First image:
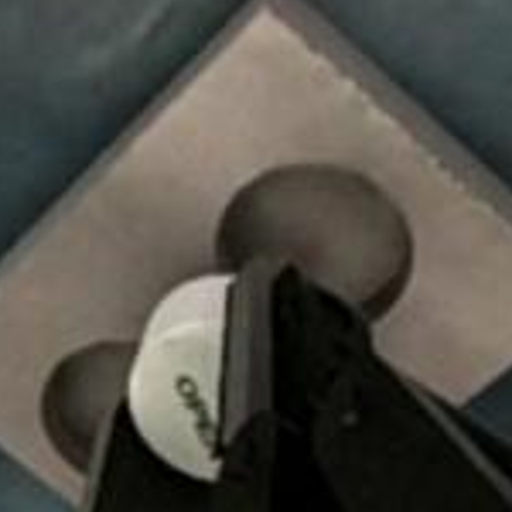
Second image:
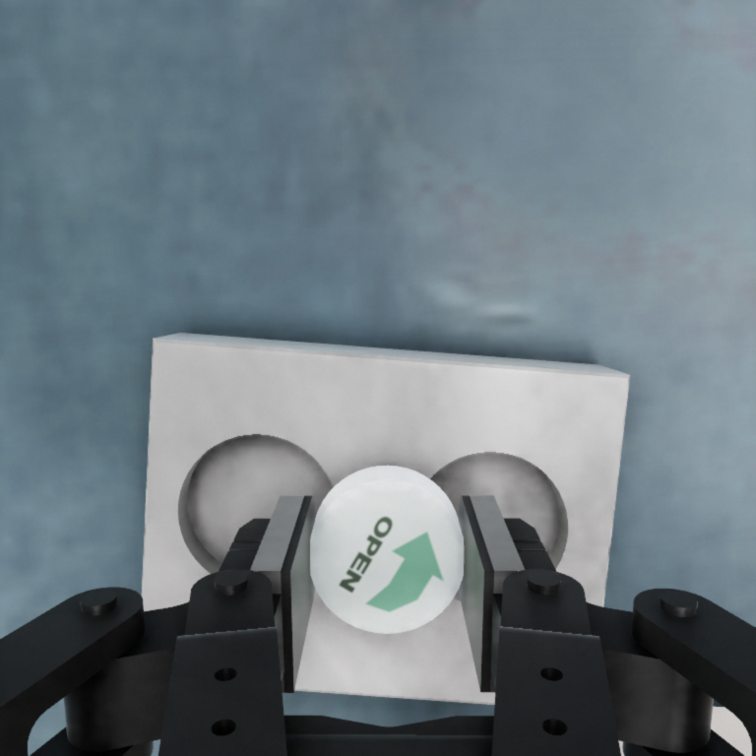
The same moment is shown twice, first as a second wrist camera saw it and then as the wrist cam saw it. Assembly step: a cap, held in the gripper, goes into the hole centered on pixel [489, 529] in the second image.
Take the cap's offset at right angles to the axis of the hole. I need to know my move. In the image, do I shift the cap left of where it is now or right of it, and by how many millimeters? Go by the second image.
Right of it, 22.3 mm
